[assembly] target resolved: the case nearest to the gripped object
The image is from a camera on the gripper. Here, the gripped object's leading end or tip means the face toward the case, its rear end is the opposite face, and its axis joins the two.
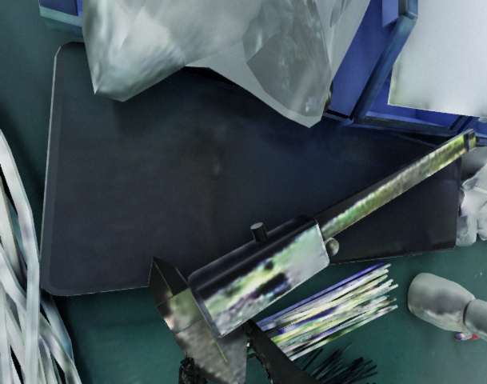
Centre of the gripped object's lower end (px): [371, 200]
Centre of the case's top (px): [350, 192]
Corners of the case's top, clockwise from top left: [57, 33], [463, 153], [456, 249], [37, 300]
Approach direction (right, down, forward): [-0.54, -0.04, 0.84]
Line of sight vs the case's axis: 42°
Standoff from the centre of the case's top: 20.7 mm
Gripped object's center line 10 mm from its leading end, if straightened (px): [384, 201]
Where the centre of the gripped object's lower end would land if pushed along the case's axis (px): [349, 198]

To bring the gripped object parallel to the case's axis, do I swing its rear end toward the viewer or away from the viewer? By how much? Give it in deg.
Away, 1°

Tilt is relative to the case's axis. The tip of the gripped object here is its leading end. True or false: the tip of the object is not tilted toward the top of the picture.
False

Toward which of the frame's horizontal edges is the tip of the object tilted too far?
Toward the top edge

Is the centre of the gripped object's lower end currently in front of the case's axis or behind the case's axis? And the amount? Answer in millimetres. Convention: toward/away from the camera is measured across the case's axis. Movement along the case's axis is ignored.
In front, 0.4 mm
